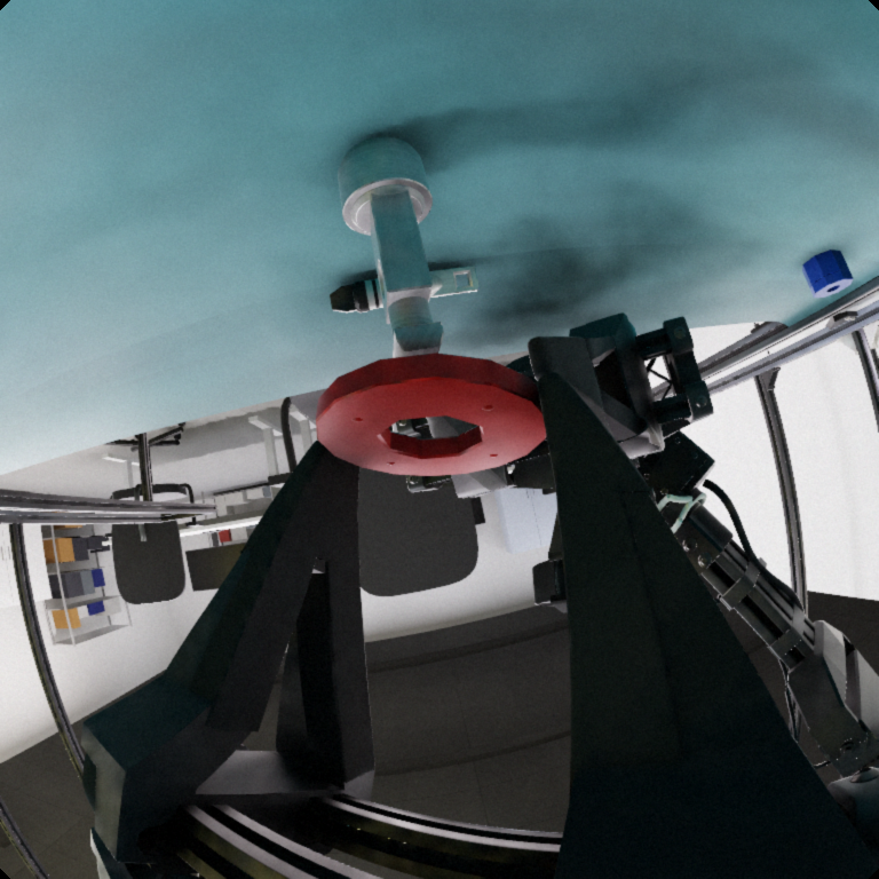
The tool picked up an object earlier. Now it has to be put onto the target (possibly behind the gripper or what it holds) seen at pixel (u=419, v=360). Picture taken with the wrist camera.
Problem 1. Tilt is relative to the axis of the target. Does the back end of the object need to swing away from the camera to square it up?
Yes
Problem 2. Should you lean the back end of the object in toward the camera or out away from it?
away
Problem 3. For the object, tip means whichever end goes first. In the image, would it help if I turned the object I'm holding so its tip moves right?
No
